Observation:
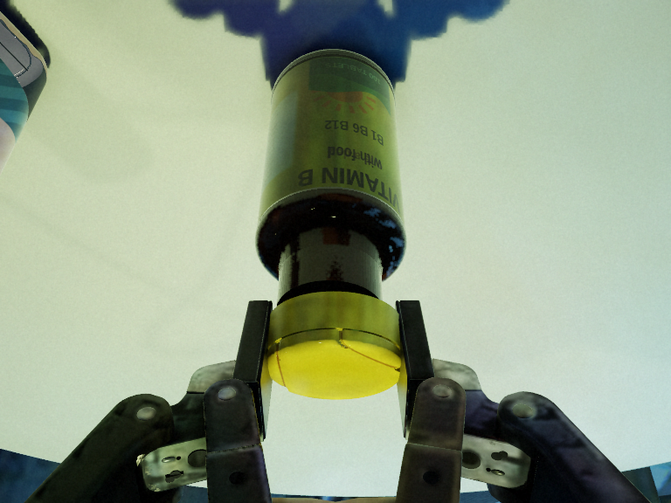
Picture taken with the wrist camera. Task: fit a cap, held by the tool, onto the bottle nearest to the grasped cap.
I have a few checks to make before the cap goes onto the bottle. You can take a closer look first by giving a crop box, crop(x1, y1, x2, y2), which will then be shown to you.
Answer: crop(200, 190, 440, 430)
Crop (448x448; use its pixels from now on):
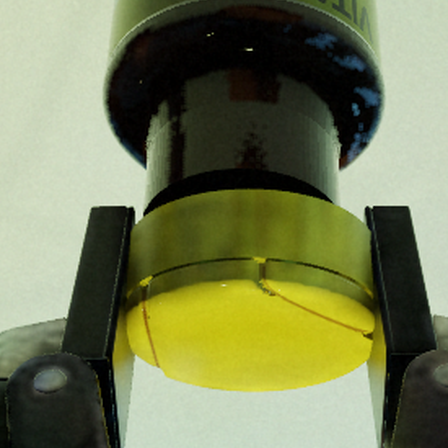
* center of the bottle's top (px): (241, 228)
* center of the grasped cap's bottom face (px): (251, 249)
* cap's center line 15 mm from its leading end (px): (250, 338)
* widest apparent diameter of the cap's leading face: 246 px
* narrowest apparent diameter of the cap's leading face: 111 px
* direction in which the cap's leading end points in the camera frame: [0.01, -0.84, 0.55]
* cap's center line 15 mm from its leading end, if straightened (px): (250, 333)

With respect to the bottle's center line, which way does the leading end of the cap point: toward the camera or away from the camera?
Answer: toward

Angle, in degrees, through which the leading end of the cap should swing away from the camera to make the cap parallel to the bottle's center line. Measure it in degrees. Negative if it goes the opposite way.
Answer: 6.4

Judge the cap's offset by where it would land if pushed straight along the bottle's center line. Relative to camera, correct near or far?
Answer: Near

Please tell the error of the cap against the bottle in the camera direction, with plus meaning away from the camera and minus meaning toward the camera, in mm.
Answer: +1.3 mm
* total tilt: 6.4°
